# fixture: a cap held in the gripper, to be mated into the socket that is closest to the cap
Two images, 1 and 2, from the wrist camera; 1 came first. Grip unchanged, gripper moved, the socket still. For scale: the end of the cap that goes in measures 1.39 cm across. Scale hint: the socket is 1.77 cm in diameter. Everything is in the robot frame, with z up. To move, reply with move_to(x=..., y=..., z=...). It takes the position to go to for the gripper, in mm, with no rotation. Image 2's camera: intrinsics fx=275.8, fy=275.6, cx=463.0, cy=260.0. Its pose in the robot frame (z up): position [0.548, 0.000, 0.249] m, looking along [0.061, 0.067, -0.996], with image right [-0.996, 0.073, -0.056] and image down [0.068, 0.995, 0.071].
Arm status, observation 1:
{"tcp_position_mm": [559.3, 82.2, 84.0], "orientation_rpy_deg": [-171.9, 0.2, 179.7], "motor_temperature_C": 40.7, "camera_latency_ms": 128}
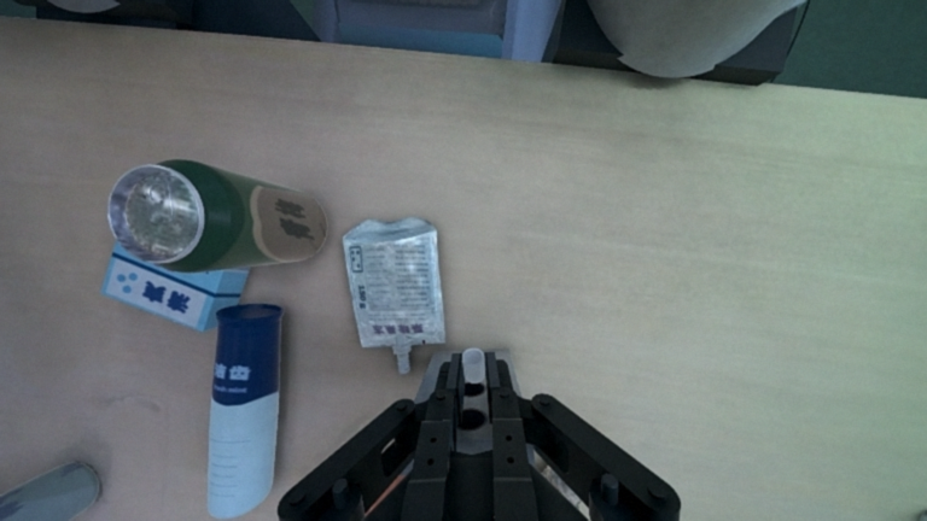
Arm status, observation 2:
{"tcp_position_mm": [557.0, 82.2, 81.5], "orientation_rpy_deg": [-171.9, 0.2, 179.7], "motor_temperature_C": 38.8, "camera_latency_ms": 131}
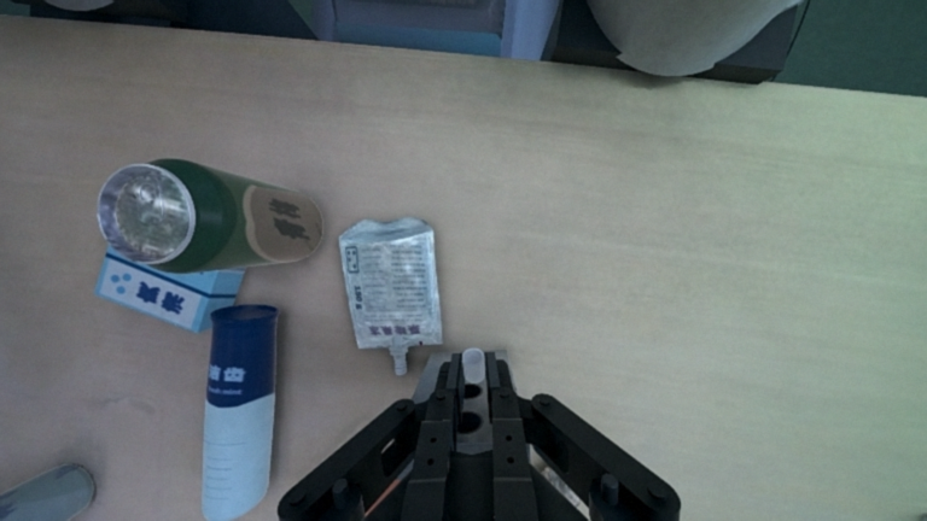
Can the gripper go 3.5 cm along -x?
move_to(x=522.0, y=82.2, z=81.5)
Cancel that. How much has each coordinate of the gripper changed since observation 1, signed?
[-2.3, 0.0, -2.5]
